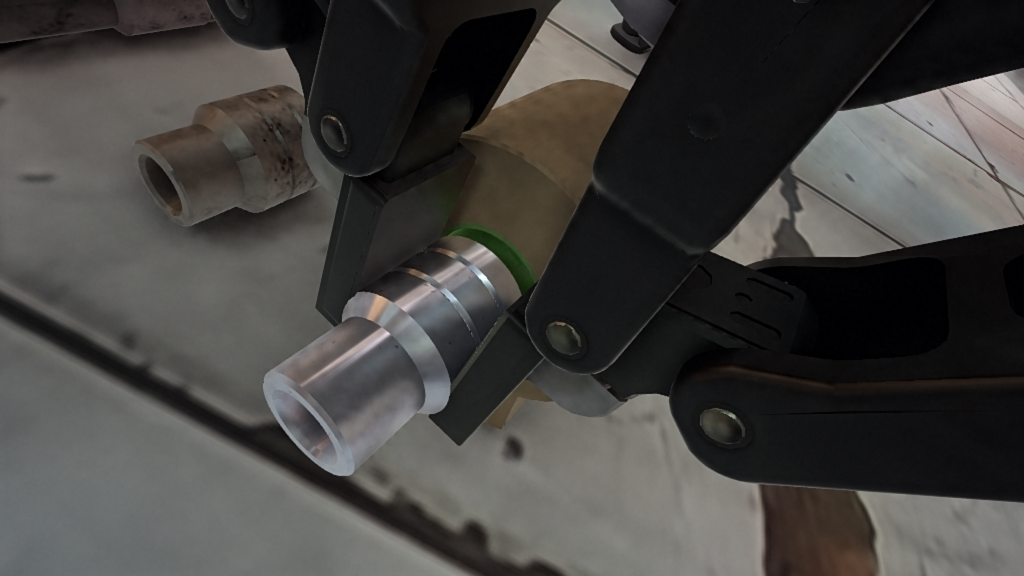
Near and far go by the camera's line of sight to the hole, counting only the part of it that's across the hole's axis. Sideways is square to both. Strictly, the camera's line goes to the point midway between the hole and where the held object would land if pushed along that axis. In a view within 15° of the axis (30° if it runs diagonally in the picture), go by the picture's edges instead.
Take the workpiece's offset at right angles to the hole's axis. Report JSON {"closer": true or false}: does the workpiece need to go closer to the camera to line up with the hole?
{"closer": false}
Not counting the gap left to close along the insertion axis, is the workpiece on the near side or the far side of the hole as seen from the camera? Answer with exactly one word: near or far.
near
